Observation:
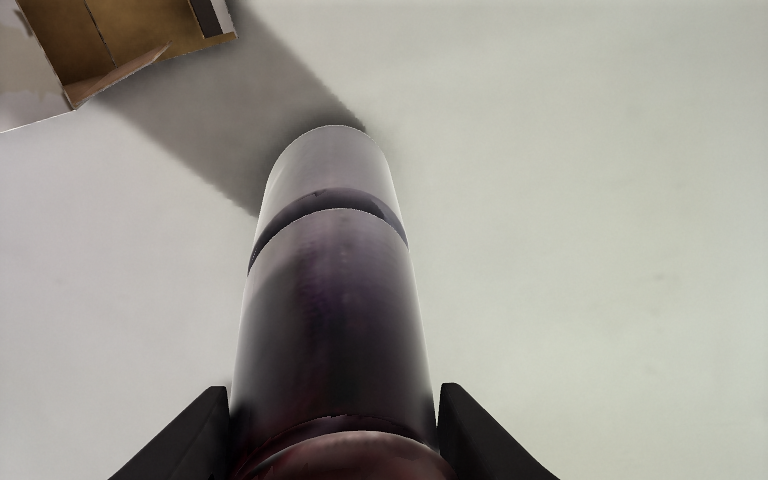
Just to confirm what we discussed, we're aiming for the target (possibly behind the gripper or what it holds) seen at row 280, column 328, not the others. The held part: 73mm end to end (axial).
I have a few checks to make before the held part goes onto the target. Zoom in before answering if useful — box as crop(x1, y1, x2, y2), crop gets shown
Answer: crop(90, 70, 500, 480)
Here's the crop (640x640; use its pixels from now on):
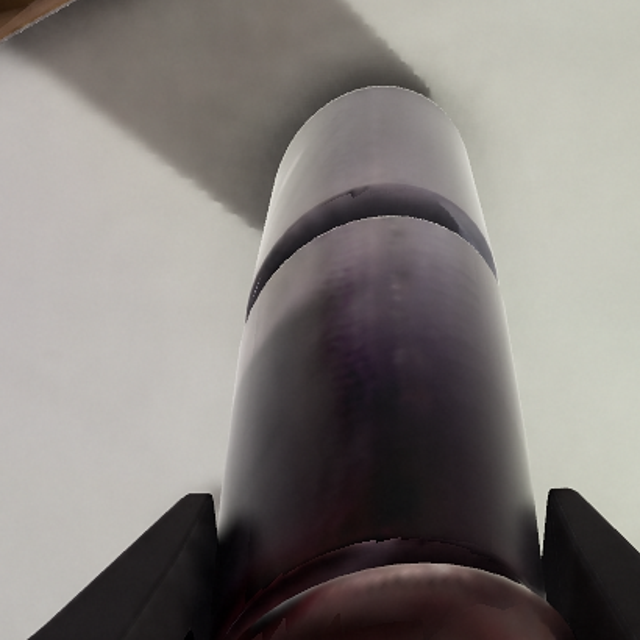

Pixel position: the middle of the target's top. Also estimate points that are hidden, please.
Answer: [372, 328]

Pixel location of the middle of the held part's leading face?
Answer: [372, 357]

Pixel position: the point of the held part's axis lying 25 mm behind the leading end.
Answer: [374, 466]

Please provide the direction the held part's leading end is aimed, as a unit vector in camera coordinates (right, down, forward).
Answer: [-0.09, -0.49, 0.87]

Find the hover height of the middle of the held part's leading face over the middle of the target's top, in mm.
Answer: 5.4

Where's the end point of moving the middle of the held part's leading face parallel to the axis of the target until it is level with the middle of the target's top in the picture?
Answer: [372, 338]

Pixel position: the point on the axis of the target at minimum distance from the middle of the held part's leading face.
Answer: [372, 347]

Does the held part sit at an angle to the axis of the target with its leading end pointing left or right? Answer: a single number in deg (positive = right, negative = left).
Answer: 0

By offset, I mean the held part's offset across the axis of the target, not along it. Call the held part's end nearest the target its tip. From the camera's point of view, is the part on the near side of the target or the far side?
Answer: The far side.

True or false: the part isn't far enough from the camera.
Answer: False

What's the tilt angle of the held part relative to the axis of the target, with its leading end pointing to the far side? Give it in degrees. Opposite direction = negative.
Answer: -1
